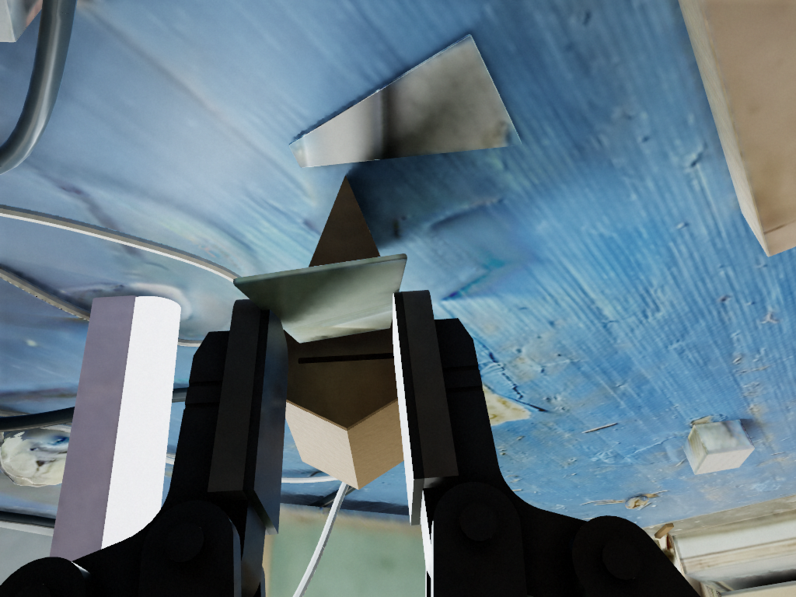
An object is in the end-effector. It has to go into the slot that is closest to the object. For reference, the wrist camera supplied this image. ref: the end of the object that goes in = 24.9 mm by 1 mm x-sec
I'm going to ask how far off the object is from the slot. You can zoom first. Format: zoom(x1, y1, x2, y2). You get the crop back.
zoom(80, 0, 530, 450)
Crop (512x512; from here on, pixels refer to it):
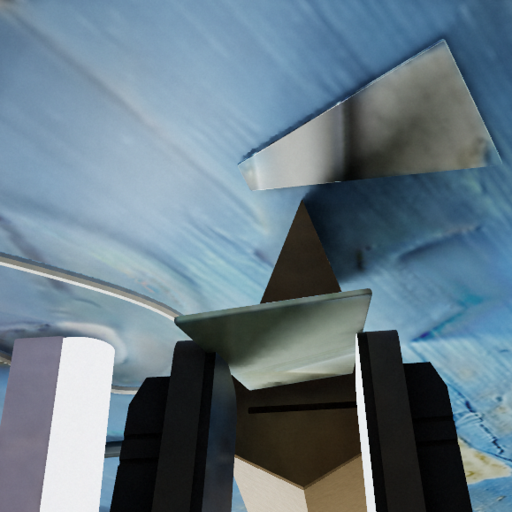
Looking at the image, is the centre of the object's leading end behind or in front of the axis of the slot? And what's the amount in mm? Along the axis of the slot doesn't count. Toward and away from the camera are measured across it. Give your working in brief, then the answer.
Leading end at (300, 380), slot at (302, 407)
Gap along the axis ≈ 5.2 mm
Pushed straight in, it lands at (302, 392)
Its miss has a component of 15.0 px away from the viewer
Scale that way ≈ 3.61 px/mm
Offset = 15.0 / 3.61 = 4.2 mm
Answer: behind, 4.2 mm
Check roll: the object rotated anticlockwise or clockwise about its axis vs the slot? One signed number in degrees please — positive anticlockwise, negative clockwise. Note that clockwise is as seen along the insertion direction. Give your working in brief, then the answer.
Across its leading end, its midline runs from (250, 388) to (351, 372)
Matched to the slot, that would run from (249, 382) to (351, 378)
So it's rolled about 7° anticlockwise
Answer: 7
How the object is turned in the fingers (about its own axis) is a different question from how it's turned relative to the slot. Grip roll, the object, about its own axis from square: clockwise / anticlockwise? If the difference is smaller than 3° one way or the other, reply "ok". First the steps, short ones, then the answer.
Across its leading end, its midline runs from (250, 388) to (351, 372)
Square in the fingers, that would run from (249, 383) to (351, 377)
So it's rolled about 6° anticlockwise
Answer: anticlockwise
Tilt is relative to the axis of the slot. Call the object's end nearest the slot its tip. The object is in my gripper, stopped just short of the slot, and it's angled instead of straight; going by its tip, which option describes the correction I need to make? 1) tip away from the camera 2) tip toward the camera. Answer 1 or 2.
2
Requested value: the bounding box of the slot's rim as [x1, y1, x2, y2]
[247, 401, 357, 413]
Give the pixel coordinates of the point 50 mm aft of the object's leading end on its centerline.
(285, 337)
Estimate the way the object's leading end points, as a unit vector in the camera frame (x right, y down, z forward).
[-0.04, 0.20, 0.98]
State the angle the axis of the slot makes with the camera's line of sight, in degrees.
31°
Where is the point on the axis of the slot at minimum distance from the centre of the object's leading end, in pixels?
(301, 395)
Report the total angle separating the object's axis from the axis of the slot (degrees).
26°
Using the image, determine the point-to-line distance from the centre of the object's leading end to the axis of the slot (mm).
4.2 mm
